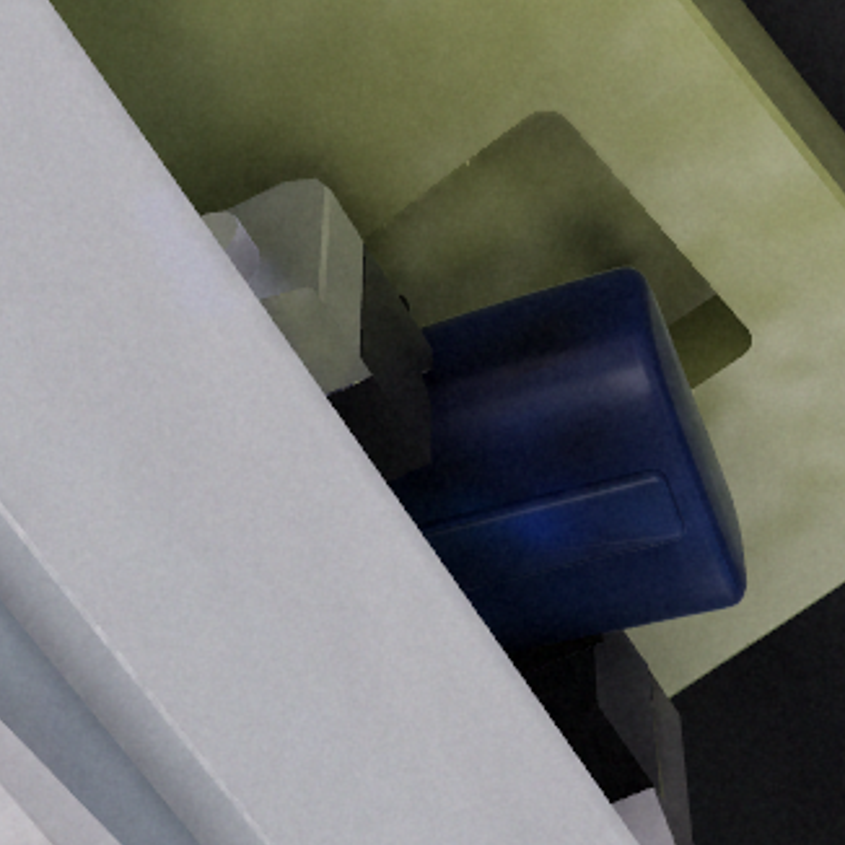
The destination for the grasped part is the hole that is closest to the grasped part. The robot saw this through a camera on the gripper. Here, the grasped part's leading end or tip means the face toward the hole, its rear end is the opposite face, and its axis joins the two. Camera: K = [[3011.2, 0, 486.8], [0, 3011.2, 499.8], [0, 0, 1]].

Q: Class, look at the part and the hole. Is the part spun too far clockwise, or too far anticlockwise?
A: clockwise

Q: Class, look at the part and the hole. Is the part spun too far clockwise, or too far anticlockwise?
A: clockwise

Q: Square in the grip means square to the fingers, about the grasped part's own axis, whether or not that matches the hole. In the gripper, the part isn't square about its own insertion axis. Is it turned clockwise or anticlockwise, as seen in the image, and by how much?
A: clockwise, 9°

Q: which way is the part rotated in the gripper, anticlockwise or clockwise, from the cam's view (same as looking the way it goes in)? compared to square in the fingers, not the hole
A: clockwise

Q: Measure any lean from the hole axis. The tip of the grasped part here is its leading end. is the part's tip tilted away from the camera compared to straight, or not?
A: yes

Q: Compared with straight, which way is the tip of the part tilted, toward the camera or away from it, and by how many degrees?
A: Away from the camera, 5°

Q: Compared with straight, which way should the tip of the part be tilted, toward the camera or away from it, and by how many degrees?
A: Toward the camera, 5°

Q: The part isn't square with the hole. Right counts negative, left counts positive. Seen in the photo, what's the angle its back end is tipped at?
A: 13°

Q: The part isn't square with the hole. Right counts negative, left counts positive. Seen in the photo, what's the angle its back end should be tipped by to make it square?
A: -13°

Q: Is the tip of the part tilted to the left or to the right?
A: The tip is tilted to the right.
